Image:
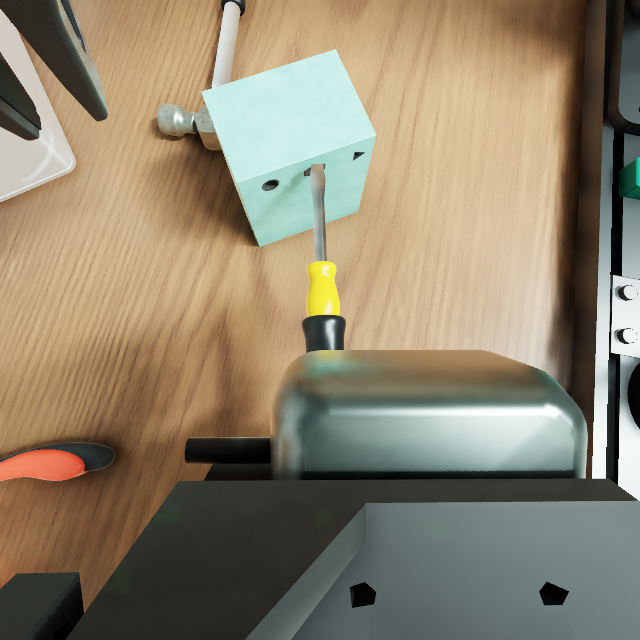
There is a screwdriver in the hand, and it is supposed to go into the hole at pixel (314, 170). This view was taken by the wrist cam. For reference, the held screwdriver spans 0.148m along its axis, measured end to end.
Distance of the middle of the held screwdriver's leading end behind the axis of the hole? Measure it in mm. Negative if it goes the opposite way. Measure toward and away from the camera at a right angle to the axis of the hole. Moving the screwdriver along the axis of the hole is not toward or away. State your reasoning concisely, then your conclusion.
Leading end at (317, 164), hole at (314, 170)
Gap along the axis ≈ 3.8 mm
Pushed straight in, it lands at (313, 157)
Its miss has a component of 11.9 px toward the viewer
Scale that way ≈ 1.21 px/mm
Offset = 11.9 / 1.21 = 9.8 mm
Answer: -9.8
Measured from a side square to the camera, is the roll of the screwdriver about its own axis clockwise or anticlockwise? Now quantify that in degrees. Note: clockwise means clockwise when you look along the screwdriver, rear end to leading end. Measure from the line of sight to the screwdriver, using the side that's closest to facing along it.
Can't tell exactly from this view: somewhere between 14° clockwise and 16° anticlockwise. A closer look or another angle would help.
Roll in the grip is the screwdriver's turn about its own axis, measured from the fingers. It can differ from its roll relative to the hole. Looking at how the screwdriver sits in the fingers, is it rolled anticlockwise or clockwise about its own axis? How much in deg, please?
Unclear from this view: somewhere between 9° clockwise and 21° anticlockwise. A closer look or another angle would help.
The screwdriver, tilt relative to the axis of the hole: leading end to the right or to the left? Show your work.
Leading end at (317, 164)
50 mm back along its center line: (321, 275)
If it were straight, that would be at (361, 266)
The difference has a component of 40.0 px to the left
At about 2.44 px/mm, that's 40.0 / 2.44 = 16.4 mm
Its rear end leans asin(16.4 / 50) = 19° that way, so its leading end points to the right
Answer: Right
